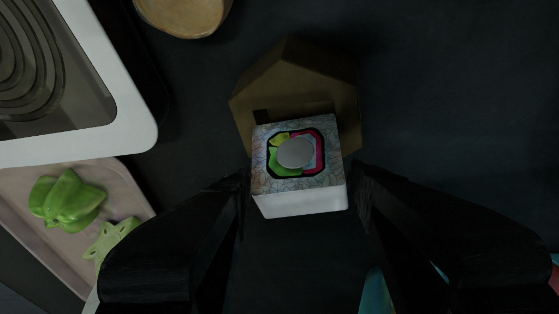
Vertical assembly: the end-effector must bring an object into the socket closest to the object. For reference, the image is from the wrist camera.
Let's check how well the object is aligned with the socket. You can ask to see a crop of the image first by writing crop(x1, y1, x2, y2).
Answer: crop(190, 60, 380, 250)
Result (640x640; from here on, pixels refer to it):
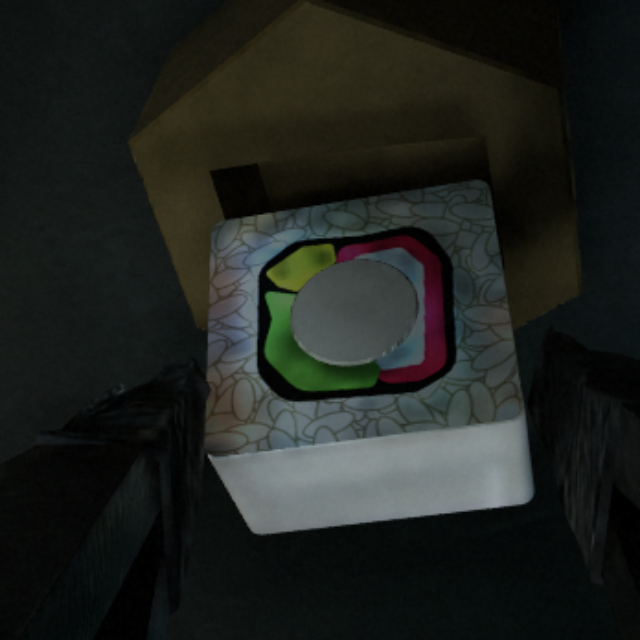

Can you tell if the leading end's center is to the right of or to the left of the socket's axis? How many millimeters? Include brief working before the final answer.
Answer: Leading end at [360, 249], socket at [359, 221]
Gap along the axis ≈ 6.4 mm
Pushed straight in, it lands at [365, 222]
Its miss has a component of 6.4 px right
Scale that way ≈ 7.03 px/mm
Offset = 6.4 / 7.03 = 0.9 mm
=> right, 0.9 mm

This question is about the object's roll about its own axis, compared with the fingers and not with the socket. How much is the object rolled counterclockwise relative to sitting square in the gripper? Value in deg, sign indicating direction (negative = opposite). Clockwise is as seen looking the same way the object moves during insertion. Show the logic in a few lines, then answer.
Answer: Across its leading end, its midline runs from [231, 269] to [494, 229]
Square in the fingers, that would run from [227, 253] to [494, 246]
So it's rolled about 11° counterclockwise
=> 11

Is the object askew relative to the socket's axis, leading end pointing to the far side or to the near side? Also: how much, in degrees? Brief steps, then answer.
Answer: Leading end at [360, 249]
30 mm back along its center line: [373, 437]
If it were straight, that would be at [335, 400]
The difference has a component of 36.6 px to the far side
At about 5.78 px/mm, that's 36.6 / 5.78 = 6.3 mm
Its rear end leans asin(6.3 / 30) = 12° that way, so its leading end points to the near side
=> near side, 12 deg

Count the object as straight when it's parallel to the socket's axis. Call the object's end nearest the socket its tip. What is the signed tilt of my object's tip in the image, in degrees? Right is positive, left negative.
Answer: -10°

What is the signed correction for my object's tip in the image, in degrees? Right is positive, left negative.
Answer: 10°
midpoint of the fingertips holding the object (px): [369, 378]
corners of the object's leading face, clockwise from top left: [211, 221], [488, 177], [500, 276], [250, 312]
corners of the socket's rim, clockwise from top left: [208, 168], [484, 133], [505, 272], [250, 296]
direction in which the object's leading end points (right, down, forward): [-0.02, -0.81, 0.59]
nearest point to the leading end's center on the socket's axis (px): [354, 248]
